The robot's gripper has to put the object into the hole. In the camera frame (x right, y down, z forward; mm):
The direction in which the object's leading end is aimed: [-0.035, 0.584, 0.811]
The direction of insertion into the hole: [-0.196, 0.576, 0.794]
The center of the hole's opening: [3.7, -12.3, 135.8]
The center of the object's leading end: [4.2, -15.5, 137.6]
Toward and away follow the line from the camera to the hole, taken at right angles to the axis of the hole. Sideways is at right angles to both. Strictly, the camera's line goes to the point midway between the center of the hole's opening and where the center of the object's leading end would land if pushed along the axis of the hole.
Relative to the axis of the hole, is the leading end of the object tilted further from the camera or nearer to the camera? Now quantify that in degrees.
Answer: 3° further
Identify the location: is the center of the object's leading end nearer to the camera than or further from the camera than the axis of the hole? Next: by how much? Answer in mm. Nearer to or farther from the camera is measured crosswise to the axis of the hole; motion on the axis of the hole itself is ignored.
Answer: 3.7 mm further
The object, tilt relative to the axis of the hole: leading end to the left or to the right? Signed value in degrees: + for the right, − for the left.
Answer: 9
